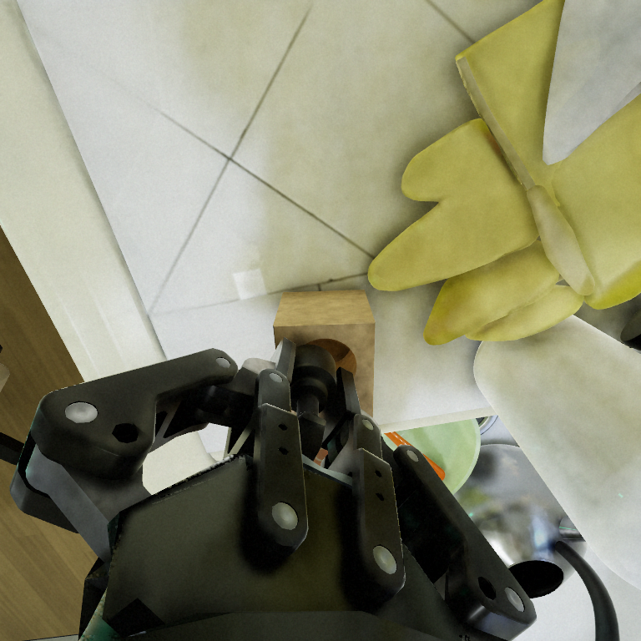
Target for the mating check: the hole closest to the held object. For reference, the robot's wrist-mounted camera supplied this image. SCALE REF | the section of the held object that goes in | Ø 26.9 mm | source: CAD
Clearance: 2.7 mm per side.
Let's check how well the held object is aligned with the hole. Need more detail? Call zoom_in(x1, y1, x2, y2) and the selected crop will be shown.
zoom_in(190, 310, 380, 500)
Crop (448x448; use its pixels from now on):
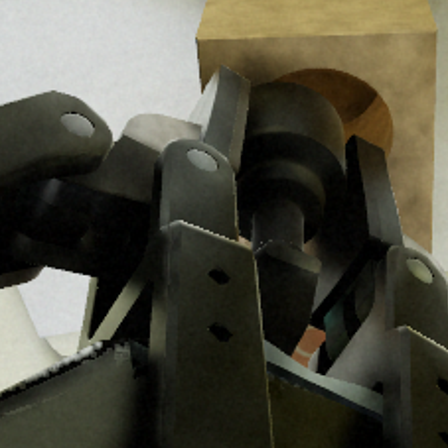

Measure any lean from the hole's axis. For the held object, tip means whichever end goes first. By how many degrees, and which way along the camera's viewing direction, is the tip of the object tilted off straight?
3° away from the camera

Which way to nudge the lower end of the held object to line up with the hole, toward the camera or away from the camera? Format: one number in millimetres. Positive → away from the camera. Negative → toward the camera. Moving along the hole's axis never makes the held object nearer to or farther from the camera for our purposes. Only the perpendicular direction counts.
+1

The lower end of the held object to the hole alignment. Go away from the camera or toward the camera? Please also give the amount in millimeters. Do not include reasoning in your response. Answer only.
Away, 1 mm

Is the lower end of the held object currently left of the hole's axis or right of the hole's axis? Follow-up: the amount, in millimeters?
Left, 8 mm

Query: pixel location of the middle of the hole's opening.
(318, 134)

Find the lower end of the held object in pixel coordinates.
(280, 137)

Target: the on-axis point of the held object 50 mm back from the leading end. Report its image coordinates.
(270, 288)

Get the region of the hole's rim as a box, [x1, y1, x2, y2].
[243, 68, 393, 196]

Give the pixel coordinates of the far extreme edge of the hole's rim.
(315, 197)

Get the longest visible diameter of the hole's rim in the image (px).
151 px

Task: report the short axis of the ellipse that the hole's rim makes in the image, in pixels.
128 px

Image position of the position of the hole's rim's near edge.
(320, 67)

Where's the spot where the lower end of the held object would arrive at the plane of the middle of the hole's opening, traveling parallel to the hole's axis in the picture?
(281, 131)
